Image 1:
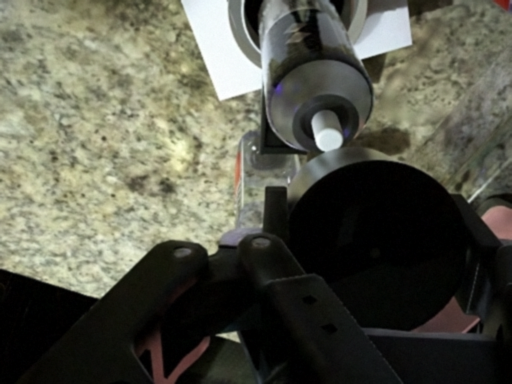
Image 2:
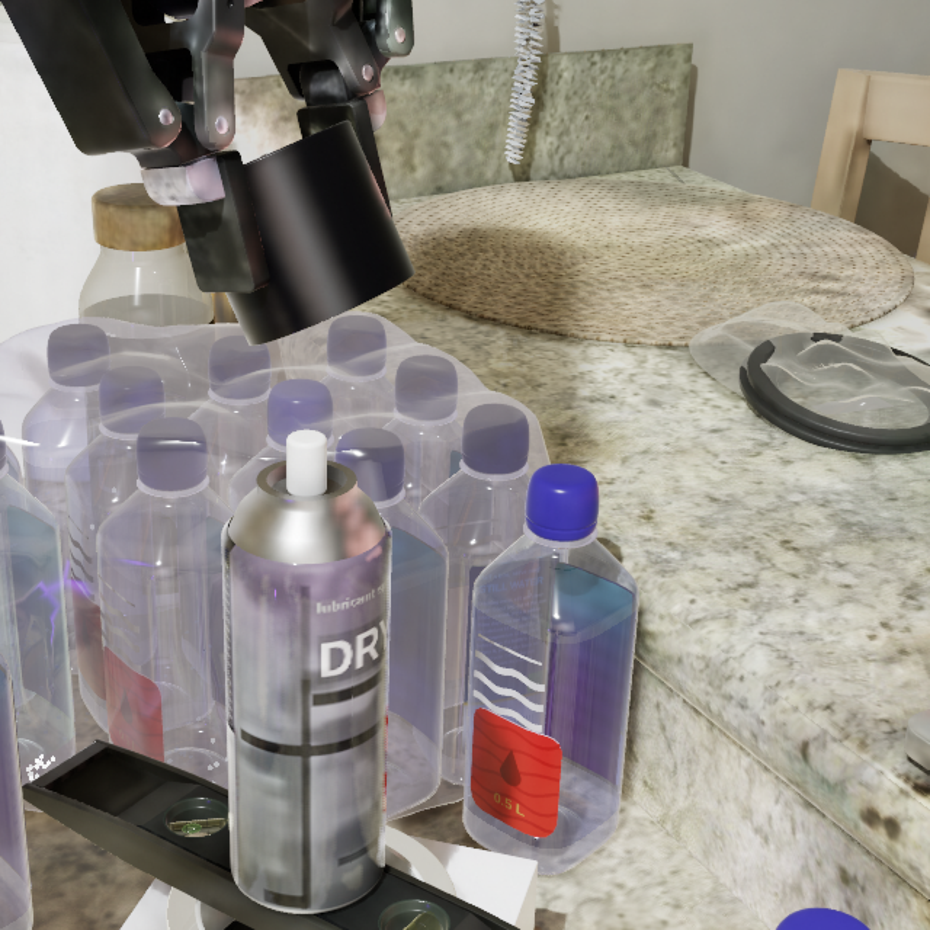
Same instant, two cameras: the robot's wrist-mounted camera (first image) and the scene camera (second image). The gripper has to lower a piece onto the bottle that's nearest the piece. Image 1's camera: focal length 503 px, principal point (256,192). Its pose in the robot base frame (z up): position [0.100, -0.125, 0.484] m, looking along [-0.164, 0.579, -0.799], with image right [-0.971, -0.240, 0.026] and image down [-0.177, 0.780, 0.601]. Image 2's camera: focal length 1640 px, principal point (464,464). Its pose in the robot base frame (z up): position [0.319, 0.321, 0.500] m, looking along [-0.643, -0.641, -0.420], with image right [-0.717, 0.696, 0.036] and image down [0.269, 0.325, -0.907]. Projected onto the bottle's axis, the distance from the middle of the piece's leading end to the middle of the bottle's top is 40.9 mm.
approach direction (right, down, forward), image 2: [-0.04, 0.91, 0.42]
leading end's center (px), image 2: (332,308)
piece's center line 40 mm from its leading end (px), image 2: (273,177)
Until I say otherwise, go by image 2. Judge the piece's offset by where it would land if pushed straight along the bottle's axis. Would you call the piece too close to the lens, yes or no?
Yes
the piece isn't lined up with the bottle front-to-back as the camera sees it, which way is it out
forward, toward the camera
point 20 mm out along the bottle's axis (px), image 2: (306,373)
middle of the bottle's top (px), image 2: (306,436)
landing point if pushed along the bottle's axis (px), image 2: (332,439)
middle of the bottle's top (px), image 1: (330,141)
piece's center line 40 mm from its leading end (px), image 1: (370,246)
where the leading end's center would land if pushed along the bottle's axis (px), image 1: (334,156)
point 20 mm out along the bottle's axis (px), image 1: (337,167)
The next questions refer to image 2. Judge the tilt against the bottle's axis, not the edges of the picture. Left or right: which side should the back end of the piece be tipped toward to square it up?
Right
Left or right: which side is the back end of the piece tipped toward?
Left
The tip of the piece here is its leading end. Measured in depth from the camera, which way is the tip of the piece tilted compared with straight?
Toward the camera
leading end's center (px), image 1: (351,216)
